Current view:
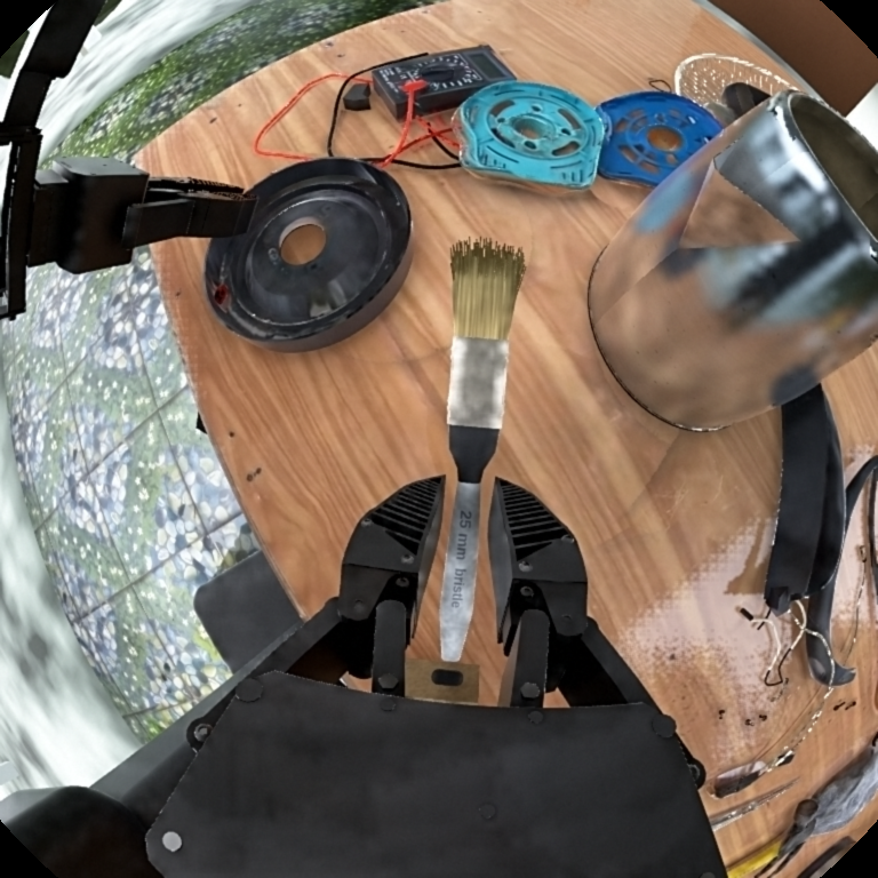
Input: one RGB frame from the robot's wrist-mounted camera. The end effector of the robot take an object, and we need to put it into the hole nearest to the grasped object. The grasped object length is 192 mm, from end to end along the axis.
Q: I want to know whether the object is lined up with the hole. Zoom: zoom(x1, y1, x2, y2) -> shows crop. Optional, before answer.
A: zoom(370, 590, 490, 710)
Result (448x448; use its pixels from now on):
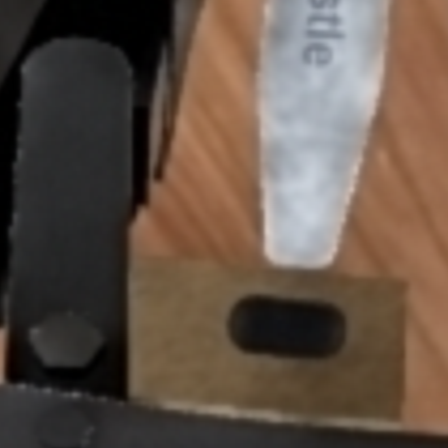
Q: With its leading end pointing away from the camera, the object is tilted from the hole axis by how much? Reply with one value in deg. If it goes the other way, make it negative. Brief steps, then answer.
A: Leading end at [299, 252]
30 mm back along its center line: [319, 78]
If it were straight, that would be at [316, 119]
The difference has a component of 46.5 px further from the camera
At about 6.14 px/mm, that's 46.5 / 6.14 = 7.6 mm
Its rear end leans asin(7.6 / 30) = 15° that way, so its leading end points nearer to the camera
Answer: -15
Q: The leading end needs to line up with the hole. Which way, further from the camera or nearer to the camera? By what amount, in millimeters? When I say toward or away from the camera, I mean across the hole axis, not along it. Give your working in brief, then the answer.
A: Leading end at [299, 252], hole at [287, 327]
Gap along the axis ≈ 20.3 mm
Pushed straight in, it lands at [290, 325]
Its miss has a component of 2.4 px further from the camera
Scale that way ≈ 5.67 px/mm
Offset = 2.4 / 5.67 = 0.4 mm
Answer: Nearer, 0.4 mm
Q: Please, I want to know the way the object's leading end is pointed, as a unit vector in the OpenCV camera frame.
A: [-0.07, 0.98, 0.19]
